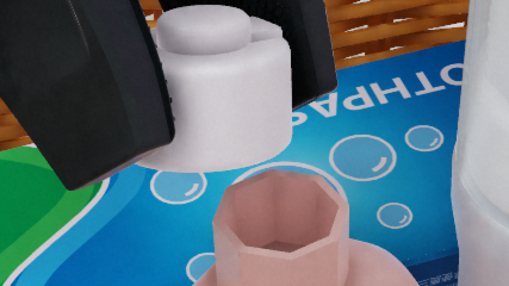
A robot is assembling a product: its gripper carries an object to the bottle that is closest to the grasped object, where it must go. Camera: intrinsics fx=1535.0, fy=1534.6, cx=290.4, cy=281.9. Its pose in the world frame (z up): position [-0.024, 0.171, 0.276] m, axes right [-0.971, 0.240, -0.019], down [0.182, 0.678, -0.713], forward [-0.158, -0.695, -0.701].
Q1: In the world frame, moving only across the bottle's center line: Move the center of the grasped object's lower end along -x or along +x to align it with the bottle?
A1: -x
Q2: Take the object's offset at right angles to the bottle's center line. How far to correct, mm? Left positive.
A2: -10.6 mm
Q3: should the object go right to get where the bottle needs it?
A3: yes
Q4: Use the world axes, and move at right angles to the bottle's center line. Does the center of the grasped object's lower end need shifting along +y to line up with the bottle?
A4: Yes
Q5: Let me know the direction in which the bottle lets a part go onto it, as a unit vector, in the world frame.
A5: [0.00, 0.00, -1.00]
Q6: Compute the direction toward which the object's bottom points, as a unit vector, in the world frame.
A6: [0.08, 0.33, -0.94]
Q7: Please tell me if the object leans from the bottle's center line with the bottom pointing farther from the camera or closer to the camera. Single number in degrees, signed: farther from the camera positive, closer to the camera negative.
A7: -20.1
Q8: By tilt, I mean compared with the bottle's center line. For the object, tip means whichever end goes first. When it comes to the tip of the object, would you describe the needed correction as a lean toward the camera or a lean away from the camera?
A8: Away
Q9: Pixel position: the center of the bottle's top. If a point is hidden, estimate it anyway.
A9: (280, 212)
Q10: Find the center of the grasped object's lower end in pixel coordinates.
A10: (202, 144)
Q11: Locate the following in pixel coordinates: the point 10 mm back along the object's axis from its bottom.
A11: (199, 75)
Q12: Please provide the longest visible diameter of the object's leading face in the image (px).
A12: 180
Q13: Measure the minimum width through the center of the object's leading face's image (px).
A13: 59
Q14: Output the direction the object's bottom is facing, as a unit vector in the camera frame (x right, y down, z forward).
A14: [0.02, 0.91, 0.41]
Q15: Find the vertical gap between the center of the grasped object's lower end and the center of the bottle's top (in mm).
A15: 13.3
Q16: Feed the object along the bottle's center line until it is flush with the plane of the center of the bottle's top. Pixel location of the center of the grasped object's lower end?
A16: (208, 214)
